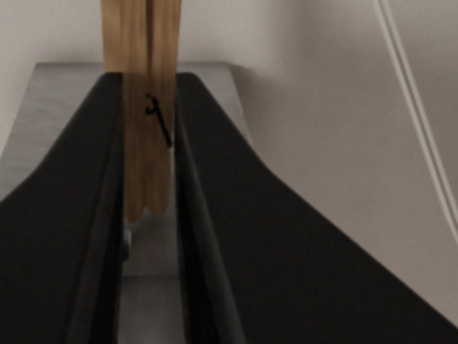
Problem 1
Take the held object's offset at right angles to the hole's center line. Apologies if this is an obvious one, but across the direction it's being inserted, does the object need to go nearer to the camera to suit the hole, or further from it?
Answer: nearer

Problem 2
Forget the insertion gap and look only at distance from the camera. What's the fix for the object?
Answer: Move it toward the camera.

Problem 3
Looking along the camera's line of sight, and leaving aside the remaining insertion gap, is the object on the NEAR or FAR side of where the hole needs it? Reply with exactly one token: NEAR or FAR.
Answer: FAR

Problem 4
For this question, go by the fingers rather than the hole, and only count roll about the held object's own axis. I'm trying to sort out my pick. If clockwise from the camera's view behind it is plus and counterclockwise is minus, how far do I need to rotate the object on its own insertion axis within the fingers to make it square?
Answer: 28°

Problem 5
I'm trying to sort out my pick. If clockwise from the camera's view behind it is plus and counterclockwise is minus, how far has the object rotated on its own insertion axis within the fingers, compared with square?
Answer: -28°

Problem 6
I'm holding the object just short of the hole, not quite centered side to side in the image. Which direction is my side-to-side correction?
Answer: Leftward.

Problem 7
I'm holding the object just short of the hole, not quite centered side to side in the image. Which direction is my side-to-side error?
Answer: Rightward.

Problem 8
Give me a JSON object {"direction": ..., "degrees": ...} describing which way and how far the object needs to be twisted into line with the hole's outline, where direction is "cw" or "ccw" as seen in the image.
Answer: {"direction": "cw", "degrees": 28}
